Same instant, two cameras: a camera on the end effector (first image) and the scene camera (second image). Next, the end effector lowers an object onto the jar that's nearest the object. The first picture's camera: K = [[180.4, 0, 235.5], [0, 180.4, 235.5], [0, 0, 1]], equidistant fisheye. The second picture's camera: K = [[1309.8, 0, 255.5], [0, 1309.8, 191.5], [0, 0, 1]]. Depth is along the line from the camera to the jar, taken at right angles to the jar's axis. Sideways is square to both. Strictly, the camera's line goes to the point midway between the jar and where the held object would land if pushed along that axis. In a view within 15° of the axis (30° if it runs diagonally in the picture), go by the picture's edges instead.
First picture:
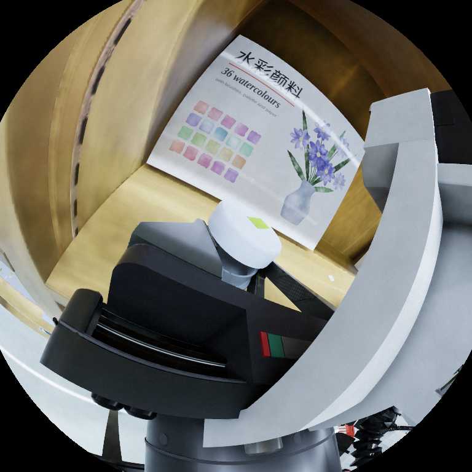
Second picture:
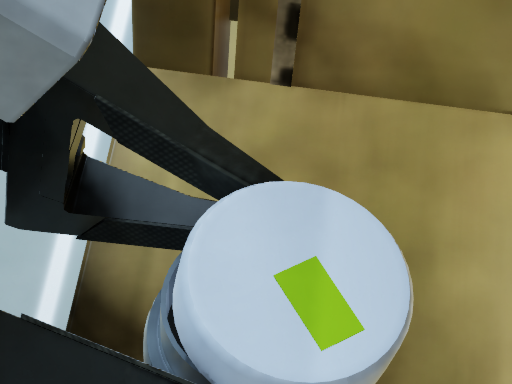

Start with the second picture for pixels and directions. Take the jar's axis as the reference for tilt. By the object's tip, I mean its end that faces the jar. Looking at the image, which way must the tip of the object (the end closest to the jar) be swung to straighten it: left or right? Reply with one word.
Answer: right
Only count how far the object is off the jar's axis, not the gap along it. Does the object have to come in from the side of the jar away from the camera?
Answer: No
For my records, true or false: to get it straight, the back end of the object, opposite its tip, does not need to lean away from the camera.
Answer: False
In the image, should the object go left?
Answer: Yes
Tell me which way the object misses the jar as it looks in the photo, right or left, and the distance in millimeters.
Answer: Right, 5.5 millimeters
